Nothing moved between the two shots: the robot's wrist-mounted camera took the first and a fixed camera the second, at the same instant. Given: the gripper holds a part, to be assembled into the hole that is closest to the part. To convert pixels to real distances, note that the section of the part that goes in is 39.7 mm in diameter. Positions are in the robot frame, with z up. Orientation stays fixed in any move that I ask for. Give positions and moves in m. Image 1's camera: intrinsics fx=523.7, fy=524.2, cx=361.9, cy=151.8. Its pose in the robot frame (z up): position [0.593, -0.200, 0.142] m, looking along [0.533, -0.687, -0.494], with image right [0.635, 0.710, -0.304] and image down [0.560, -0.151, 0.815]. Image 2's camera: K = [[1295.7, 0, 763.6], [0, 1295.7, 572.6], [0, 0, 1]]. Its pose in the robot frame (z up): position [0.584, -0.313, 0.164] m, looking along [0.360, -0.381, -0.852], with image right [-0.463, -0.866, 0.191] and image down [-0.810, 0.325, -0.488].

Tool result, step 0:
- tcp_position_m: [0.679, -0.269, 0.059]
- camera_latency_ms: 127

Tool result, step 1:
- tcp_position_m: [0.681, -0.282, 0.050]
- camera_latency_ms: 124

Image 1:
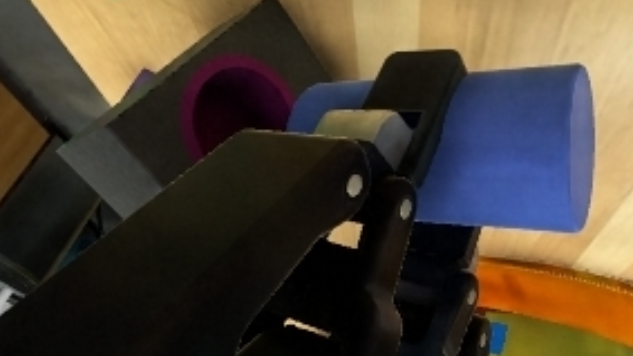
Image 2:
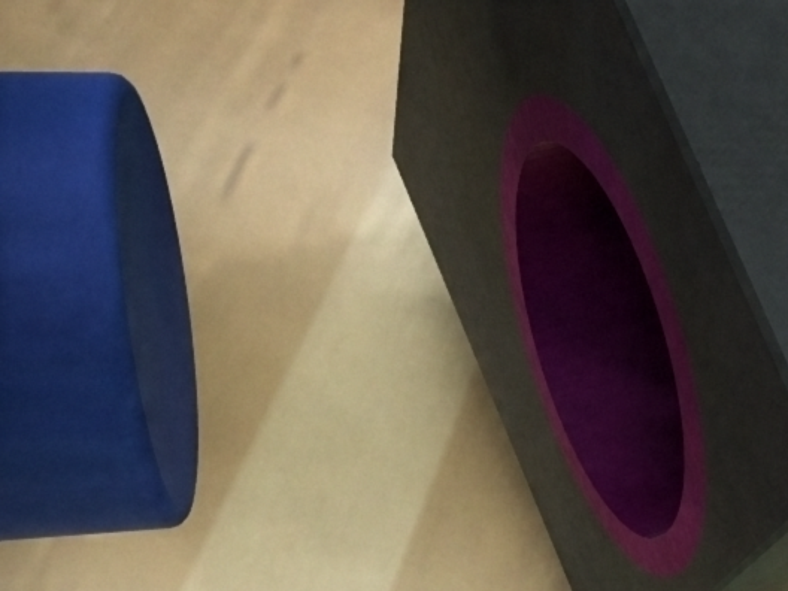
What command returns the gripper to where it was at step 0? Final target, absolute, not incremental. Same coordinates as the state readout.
[0.679, -0.269, 0.059]
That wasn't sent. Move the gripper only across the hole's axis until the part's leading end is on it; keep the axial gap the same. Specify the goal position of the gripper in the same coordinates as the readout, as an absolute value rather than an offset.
[0.673, -0.282, 0.038]
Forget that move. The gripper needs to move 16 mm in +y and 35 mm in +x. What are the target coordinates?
[0.716, -0.266, 0.050]
